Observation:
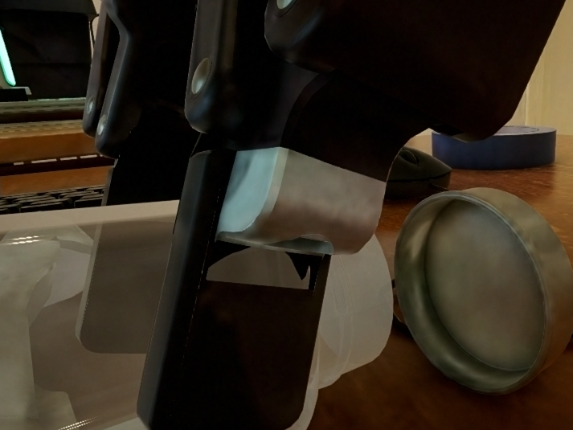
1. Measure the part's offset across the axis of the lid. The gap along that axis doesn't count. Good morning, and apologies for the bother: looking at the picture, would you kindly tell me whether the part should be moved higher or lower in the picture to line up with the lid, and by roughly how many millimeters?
Lower, by 11 mm

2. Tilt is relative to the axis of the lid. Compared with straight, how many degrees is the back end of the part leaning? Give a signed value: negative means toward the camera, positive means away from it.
-2°

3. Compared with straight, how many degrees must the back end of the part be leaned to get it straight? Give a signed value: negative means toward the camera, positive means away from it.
+2°

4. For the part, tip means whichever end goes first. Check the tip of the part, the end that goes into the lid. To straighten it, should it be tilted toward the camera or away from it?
Toward the camera

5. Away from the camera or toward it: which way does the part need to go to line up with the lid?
toward

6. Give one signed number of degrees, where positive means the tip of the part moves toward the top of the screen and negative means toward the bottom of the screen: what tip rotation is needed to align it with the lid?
3
